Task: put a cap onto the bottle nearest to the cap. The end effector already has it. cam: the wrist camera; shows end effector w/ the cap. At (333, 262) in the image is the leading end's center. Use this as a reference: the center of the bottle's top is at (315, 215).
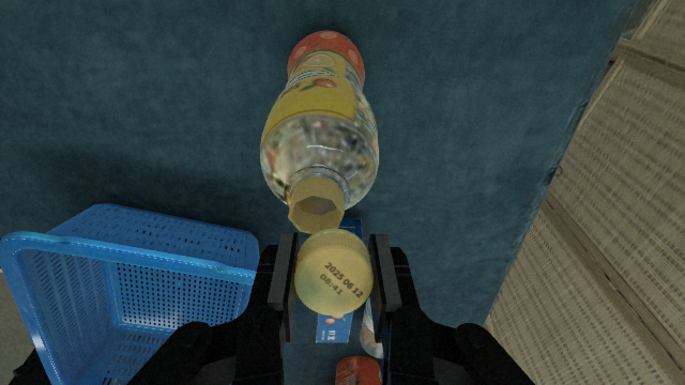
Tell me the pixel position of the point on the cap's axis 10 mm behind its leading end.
(333, 274)
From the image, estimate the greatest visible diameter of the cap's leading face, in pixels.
73
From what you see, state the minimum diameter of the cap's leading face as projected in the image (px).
66
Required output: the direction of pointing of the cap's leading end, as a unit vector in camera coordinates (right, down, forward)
[-0.04, -0.28, 0.96]
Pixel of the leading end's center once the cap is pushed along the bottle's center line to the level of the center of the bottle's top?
(333, 230)
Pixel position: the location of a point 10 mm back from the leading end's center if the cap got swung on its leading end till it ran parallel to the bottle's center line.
(333, 281)
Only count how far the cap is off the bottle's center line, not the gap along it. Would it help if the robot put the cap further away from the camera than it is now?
No
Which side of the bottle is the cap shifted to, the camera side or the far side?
The far side, 9.1 mm.
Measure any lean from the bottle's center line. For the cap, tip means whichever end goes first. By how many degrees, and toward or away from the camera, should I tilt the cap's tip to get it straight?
21 degrees, toward the camera.
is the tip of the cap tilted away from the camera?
yes
